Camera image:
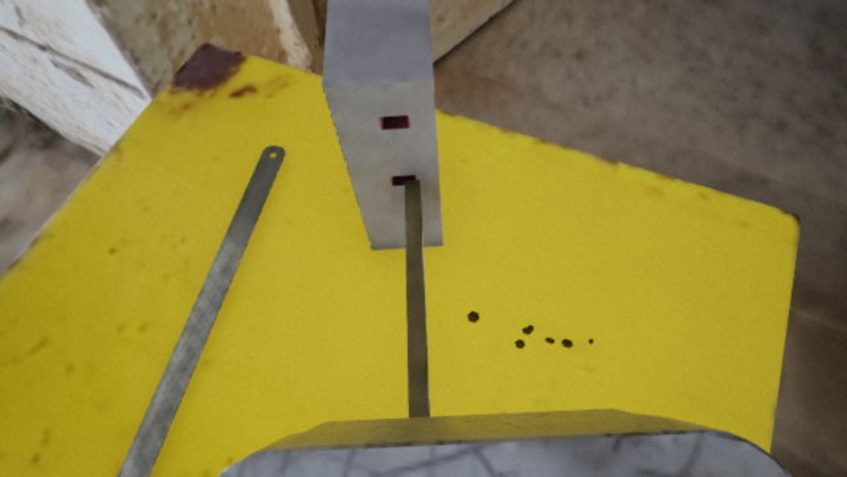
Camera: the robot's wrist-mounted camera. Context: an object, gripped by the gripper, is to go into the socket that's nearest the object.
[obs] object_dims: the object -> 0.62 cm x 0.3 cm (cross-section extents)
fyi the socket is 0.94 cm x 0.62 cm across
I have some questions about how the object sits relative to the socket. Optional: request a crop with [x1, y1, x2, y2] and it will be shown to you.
[340, 140, 480, 280]
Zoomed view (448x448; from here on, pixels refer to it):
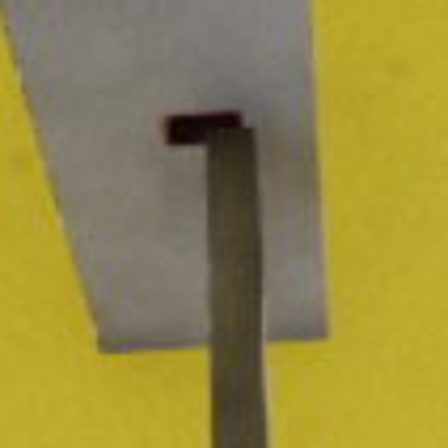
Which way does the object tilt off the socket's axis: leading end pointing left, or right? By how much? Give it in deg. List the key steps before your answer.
Leading end at (231, 134)
30 mm back along its center line: (237, 342)
If it were straight, that would be at (239, 353)
The difference has a component of 2.1 px left
At about 8.86 px/mm, that's 2.1 / 8.86 = 0.2 mm
Its back end leans asin(0.2 / 30) = 0° that way
Answer: 0°
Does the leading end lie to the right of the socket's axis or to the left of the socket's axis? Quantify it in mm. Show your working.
Leading end at (231, 134), socket at (203, 129)
Gap along the axis ≈ 1.0 mm
Pushed straight in, it lands at (231, 128)
Its miss has a component of 28.2 px right
Scale that way ≈ 8.19 px/mm
Offset = 28.2 / 8.19 = 3.4 mm
Answer: right, 3.4 mm
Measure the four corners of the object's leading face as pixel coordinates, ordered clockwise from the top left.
(204, 129), (255, 124), (258, 139), (208, 145)
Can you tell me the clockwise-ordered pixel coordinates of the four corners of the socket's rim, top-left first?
(162, 116), (239, 111), (243, 141), (167, 146)
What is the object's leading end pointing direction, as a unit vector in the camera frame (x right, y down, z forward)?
[-0.03, -0.83, 0.56]
